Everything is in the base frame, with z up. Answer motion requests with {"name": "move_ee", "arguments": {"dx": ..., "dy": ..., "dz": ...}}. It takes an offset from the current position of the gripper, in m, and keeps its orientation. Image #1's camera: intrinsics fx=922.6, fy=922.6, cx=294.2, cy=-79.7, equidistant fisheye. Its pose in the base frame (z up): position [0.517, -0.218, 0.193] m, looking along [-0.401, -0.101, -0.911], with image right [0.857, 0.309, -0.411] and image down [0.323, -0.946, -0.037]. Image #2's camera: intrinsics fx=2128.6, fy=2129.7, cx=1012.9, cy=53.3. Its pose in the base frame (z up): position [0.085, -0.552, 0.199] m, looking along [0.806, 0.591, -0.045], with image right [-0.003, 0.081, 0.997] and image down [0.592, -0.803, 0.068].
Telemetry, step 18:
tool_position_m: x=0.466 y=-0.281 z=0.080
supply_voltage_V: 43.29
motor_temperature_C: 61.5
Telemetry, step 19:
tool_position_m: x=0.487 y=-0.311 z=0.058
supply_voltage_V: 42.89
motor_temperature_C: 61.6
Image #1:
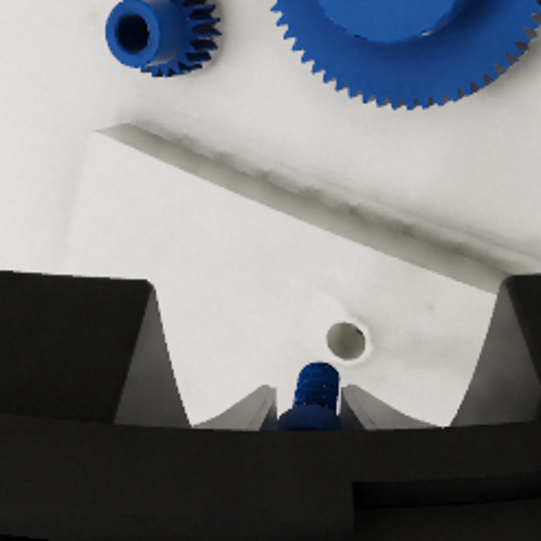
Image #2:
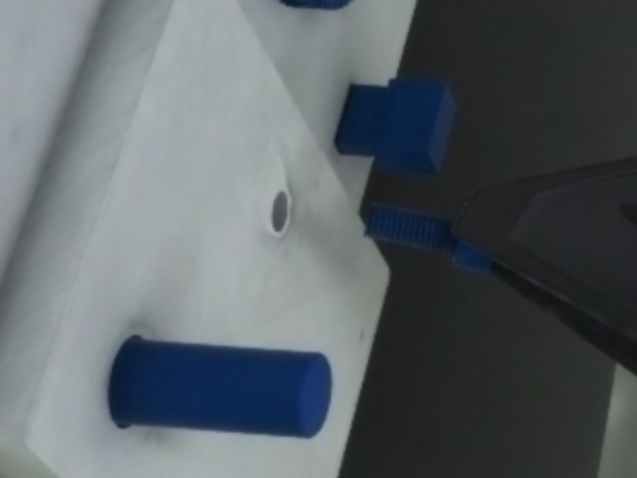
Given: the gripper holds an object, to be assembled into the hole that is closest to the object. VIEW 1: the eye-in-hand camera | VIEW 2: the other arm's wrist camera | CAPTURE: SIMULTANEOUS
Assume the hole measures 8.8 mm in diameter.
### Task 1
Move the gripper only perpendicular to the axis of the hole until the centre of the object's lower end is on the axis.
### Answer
{"name": "move_ee", "arguments": {"dx": -0.002, "dy": -0.001, "dz": 0.000}}
